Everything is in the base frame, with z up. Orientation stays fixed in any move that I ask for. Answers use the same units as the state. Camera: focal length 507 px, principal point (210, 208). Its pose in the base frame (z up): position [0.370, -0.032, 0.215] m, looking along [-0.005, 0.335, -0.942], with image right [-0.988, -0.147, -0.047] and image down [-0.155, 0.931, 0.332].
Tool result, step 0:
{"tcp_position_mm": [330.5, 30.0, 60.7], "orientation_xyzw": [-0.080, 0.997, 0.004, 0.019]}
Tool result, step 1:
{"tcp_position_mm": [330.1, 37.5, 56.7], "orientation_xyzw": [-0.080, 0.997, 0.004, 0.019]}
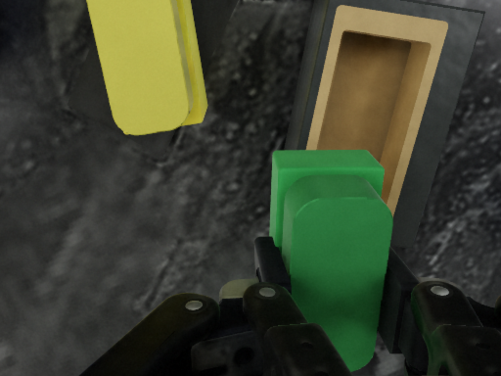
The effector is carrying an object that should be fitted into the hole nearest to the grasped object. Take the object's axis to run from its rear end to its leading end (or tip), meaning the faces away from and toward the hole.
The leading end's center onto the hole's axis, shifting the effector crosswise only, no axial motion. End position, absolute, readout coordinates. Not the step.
[314.5, 0.4, 56.7]
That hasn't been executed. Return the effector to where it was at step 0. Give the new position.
[330.5, 30.0, 60.7]
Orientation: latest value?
[-0.080, 0.997, 0.004, 0.019]
